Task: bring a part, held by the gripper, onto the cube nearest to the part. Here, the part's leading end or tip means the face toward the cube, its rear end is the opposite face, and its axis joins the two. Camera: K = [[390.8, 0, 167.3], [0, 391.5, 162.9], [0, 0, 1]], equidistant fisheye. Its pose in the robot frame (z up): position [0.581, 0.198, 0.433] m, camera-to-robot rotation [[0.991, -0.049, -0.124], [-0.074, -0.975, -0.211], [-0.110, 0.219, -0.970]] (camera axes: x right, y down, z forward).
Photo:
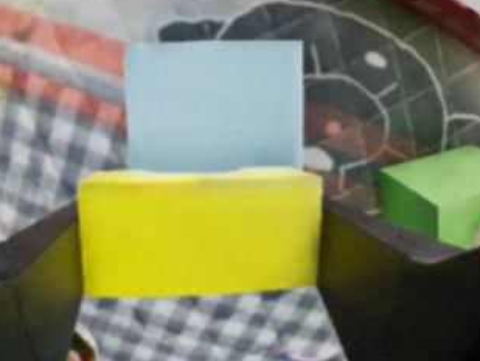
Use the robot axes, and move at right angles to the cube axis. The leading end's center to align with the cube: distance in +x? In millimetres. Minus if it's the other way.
+8
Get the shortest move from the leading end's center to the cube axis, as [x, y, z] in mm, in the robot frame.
[7.6, 22.6, 0.0]
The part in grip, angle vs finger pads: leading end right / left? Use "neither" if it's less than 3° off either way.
neither
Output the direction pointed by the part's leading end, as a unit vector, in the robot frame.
[-0.14, -0.13, -0.98]
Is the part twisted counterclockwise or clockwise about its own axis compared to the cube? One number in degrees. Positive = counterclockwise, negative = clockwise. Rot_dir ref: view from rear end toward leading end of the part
-1
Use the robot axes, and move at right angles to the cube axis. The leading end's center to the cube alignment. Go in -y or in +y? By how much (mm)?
+y, 23 mm
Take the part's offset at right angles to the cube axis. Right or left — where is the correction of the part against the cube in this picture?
Right
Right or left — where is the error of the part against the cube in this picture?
Left
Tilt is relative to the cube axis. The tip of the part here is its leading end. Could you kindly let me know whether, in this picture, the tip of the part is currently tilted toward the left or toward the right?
The tip is tilted toward the left.
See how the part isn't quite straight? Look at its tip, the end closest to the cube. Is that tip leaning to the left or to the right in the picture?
Left
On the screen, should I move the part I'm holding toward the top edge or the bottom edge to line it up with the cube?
top
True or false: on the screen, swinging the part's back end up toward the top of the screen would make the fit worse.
True
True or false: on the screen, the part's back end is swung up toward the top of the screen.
True
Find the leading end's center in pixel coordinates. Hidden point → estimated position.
(194, 216)
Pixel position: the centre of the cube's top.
(215, 133)
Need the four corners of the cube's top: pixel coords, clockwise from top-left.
(121, 44), (304, 39), (301, 219), (131, 221)
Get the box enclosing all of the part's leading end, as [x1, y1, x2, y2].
[95, 166, 288, 263]
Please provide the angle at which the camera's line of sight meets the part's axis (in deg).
13°
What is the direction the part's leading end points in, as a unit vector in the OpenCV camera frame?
[-0.02, -0.08, 1.00]
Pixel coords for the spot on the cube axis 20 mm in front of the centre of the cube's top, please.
(216, 144)
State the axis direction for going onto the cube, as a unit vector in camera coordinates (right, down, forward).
[0.11, -0.22, 0.97]
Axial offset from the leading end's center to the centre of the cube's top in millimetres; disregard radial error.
Can't tell exactly from nearly end-on: probably 3 to 17 mm. A side view would settle it.
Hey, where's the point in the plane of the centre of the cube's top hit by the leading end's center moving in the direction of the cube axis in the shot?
(196, 200)
